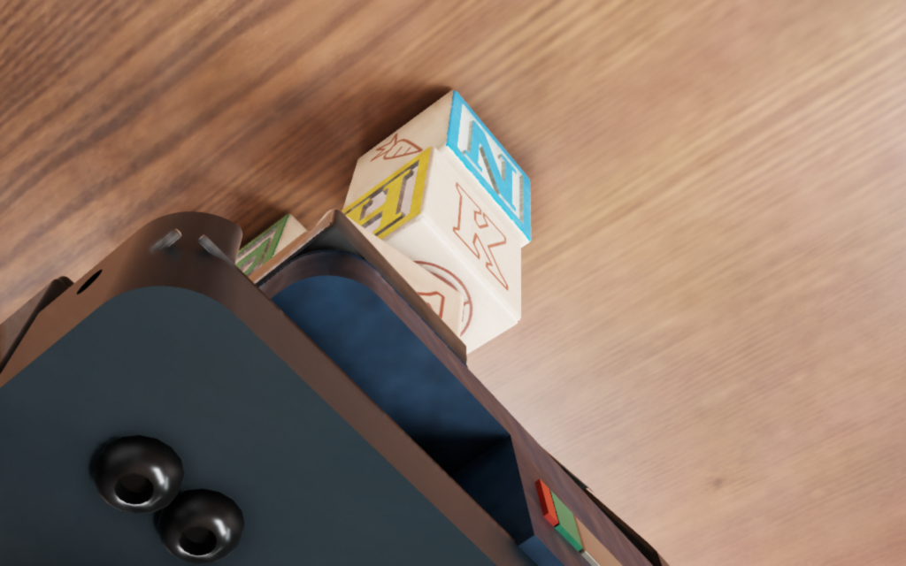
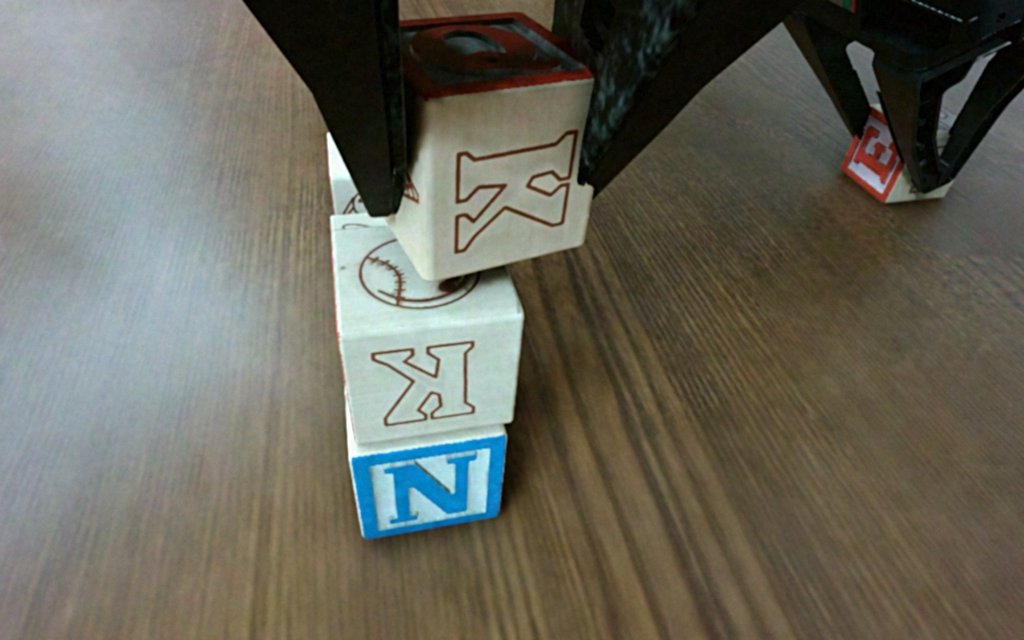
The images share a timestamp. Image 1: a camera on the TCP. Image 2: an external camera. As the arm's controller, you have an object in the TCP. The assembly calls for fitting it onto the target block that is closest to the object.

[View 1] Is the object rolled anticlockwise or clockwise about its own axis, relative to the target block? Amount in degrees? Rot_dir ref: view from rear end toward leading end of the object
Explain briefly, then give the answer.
Across its leading end, its midline runs from [286, 260] to [419, 346]
Matched to the target block, that would run from [299, 248] to [406, 356]
So it's rolled about 13° anticlockwise
Final answer: anticlockwise, 13°
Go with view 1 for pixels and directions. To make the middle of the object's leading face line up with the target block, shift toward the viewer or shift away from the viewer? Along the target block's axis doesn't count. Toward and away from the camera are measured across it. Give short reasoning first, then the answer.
View 1: leading end at [354, 304], target block at [413, 308]
View 2: leading end at [472, 218], target block at [421, 266]
Let g be the gap along the axis, d the offset away from view 1's camera, and s the offset to the right in view 1
s ≈ -10.9 mm
In view 1 it looks 0.9 mm out along the axis: 0.57 g + 0.82 d + 0.04 s = 0.9
In view 2 it looks 9.3 mm across the axis (right is positive): -0.72 d - 0.69 s = 9.3
Solving: g = 5.9 mm, d = -2.5 mm
Final answer: away
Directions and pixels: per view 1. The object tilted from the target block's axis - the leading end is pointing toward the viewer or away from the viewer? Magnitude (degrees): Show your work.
Leading end at [354, 304]
10 mm back along its center line: [346, 336]
If it were straight, that would be at [346, 336]
The difference has a component of 0.1 px toward the viewer
At about 4.54 px/mm, that's 0.1 / 4.54 = 0.0 mm
Its rear end leans asin(0.0 / 10) = 0° that way
Final answer: 0°
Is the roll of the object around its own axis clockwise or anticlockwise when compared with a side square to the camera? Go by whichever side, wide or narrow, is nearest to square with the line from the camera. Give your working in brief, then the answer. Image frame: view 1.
Across its leading end, its midline runs from [286, 260] to [419, 346]
Square to the camera, that would run from [275, 283] to [432, 325]
So it's rolled about 22° clockwise
Final answer: clockwise
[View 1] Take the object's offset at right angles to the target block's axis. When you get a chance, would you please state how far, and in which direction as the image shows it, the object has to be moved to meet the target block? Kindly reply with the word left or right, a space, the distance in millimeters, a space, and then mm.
right 10.9 mm
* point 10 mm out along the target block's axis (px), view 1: [408, 339]
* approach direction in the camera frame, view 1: [0.06, -0.55, 0.84]
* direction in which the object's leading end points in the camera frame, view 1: [0.07, -0.54, 0.84]
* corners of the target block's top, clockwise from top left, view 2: [329, 226], [488, 214], [526, 312], [335, 334]
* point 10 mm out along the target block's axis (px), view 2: [419, 218]
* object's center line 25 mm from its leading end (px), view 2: [478, 78]
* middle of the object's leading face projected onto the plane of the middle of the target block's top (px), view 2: [471, 245]
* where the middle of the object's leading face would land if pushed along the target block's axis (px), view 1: [358, 287]
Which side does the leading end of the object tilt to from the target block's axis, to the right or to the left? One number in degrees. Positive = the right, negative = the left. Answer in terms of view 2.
-1
